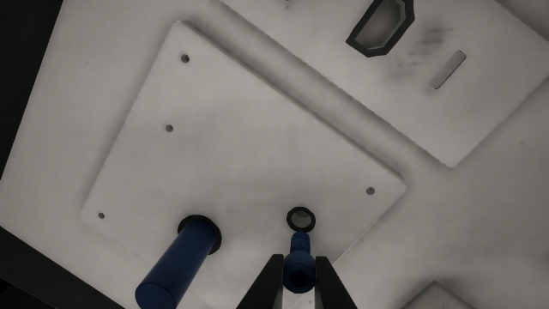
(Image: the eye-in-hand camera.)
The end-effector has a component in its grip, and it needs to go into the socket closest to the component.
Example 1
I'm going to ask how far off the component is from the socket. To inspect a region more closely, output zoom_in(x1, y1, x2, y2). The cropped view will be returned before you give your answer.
zoom_in(240, 190, 350, 300)
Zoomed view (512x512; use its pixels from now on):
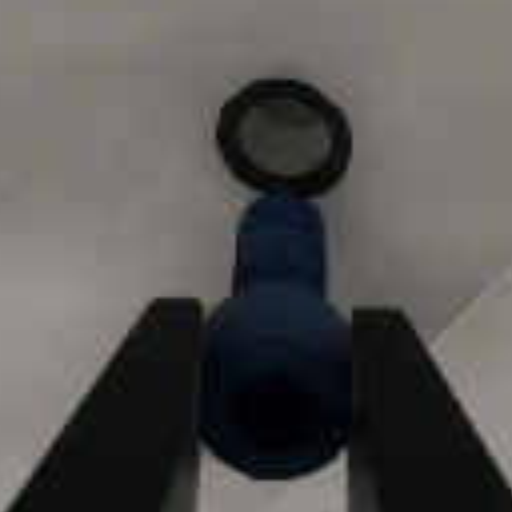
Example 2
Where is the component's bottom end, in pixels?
[281, 228]
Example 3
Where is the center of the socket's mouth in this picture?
[283, 140]
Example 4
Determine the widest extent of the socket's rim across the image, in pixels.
96 px
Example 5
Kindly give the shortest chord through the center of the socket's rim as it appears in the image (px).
81 px
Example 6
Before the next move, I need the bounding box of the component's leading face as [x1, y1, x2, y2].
[238, 188, 325, 267]
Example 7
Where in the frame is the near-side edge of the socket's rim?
[291, 99]
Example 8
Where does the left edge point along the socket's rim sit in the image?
[236, 130]
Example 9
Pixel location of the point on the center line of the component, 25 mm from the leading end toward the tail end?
[273, 384]
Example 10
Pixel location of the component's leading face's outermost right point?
[325, 236]
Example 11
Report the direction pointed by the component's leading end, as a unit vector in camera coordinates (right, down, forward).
[0.10, -0.25, 0.96]
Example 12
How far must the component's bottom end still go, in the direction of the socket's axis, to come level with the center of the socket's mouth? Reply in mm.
2.6 mm
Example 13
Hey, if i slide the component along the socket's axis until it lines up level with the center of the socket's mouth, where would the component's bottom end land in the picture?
[284, 212]
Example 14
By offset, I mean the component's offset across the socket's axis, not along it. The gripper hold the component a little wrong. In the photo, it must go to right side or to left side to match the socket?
Left side
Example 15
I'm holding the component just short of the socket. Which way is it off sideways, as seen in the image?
Right.
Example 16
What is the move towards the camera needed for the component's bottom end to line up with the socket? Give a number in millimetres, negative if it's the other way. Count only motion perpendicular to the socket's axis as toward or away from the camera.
7.7
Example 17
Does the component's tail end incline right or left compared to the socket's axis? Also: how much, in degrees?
Right, 4°
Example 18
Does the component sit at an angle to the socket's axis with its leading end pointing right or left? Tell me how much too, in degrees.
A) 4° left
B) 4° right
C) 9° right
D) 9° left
A
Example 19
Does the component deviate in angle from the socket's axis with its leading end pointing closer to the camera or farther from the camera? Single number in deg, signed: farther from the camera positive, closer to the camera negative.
6
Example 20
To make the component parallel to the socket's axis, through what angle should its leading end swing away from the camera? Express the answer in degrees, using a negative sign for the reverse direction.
-6
